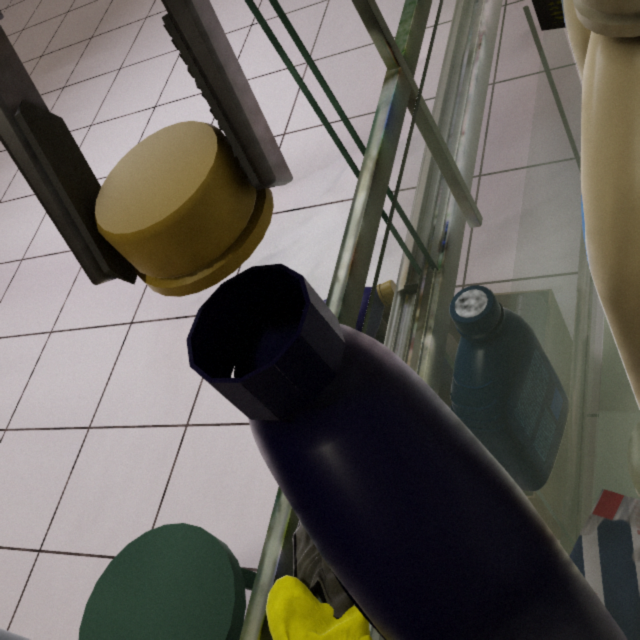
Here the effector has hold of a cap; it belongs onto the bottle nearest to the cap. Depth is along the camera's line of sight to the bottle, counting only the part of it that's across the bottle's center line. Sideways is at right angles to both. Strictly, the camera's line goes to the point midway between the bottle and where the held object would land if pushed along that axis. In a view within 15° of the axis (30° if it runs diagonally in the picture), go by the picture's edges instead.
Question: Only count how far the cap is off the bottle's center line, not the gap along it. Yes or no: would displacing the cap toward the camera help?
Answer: Yes
